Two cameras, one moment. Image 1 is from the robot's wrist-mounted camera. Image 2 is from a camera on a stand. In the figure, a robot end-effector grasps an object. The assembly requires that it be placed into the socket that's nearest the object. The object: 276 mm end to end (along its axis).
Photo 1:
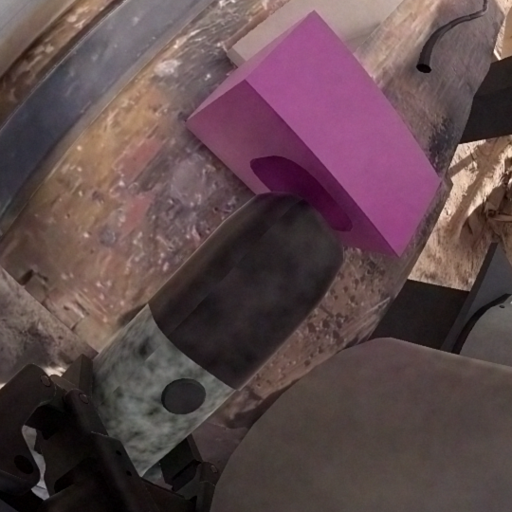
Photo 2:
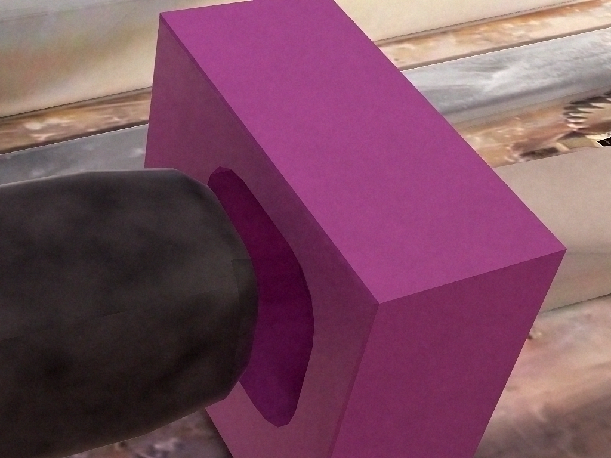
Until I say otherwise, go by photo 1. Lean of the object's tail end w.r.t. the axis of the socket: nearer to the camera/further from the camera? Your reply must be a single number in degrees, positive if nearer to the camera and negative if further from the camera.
0
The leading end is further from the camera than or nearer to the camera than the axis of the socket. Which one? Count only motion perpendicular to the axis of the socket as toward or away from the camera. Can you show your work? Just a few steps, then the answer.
Photo 1: leading end at (306, 220), socket at (299, 195)
Photo 2: leading end at (220, 279), socket at (248, 297)
Let g be the gap along the axis, d the offset away from photo 1's camera, and s the offset to the right in photo 1
s ≈ 11.2 mm
In photo 1 it looks 8.1 mm out along the axis: 0.94 g + 0.33 d - 0.01 s = 8.1
In photo 2 it looks -6.4 mm across the axis (down is positive): 0.92 d + 0.4 s = -6.4
Solving: g = 12.9 mm, d = -11.8 mm
Answer: nearer
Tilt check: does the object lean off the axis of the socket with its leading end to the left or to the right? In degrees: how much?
right, 4 degrees
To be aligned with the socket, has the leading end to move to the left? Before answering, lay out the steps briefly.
Leading end at (306, 220), socket at (299, 195)
Gap along the axis ≈ 12.8 mm
Pushed straight in, it lands at (319, 201)
Its miss has a component of 20.2 px to the right
Scale that way ≈ 1.81 px/mm
Offset = 20.2 / 1.81 = 11.2 mm
Answer: yes
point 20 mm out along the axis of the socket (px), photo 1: (278, 222)
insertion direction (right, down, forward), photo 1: [0.63, -0.75, 0.20]
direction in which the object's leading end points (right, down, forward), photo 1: [0.68, -0.71, 0.20]
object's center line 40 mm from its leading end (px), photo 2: (66, 314)
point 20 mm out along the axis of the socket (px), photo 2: (181, 315)
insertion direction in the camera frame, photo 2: [0.86, -0.21, 0.46]
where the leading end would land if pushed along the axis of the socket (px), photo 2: (265, 267)
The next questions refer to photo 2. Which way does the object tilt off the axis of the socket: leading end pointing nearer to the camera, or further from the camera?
nearer
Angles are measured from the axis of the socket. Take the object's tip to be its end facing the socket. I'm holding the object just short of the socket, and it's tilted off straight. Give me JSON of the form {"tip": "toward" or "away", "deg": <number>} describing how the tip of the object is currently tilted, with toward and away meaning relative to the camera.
{"tip": "toward", "deg": 3}
